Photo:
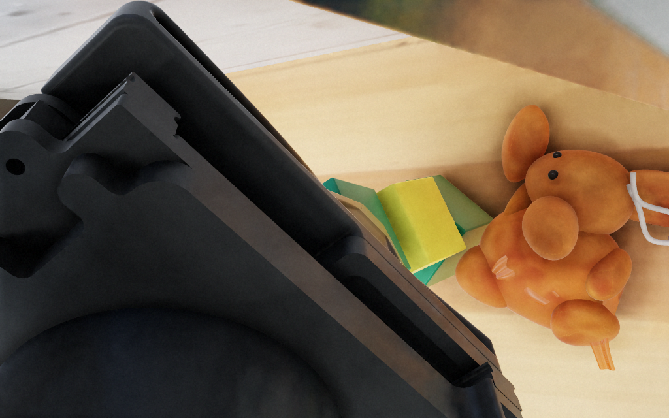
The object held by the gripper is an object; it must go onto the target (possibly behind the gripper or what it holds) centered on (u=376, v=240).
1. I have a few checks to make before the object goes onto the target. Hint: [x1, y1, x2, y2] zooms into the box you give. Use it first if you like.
[250, 140, 480, 370]
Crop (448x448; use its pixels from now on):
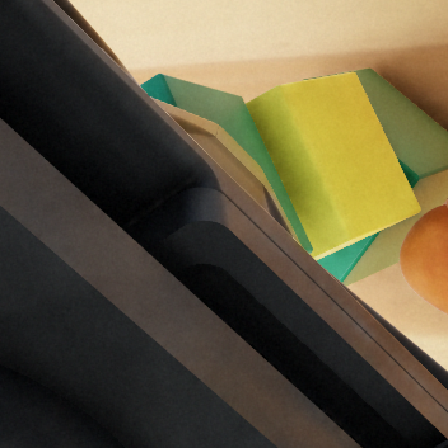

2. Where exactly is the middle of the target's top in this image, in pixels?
(246, 196)

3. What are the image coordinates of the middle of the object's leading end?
(208, 211)

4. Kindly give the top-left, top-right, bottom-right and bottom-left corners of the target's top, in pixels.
(149, 156), (278, 82), (352, 240), (216, 304)

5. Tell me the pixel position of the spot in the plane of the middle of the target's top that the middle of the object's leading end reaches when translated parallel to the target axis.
(223, 207)

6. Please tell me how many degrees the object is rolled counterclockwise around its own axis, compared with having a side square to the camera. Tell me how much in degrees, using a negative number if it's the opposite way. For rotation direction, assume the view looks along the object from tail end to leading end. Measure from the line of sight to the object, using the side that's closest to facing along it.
33

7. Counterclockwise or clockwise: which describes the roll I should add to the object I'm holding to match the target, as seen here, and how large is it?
Clockwise, 4°.

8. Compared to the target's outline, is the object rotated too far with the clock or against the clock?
against

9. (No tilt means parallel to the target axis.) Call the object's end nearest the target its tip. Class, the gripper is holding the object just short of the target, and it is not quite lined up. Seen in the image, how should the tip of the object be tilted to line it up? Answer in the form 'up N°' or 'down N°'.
up 10°

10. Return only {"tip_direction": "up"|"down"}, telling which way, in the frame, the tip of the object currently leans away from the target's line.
{"tip_direction": "down"}

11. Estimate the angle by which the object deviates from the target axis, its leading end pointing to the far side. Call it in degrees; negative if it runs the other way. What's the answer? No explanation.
9

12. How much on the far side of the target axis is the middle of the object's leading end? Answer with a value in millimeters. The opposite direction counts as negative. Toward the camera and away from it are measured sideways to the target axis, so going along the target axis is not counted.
5.1

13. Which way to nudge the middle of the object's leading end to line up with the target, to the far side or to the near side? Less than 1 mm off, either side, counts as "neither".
Near side
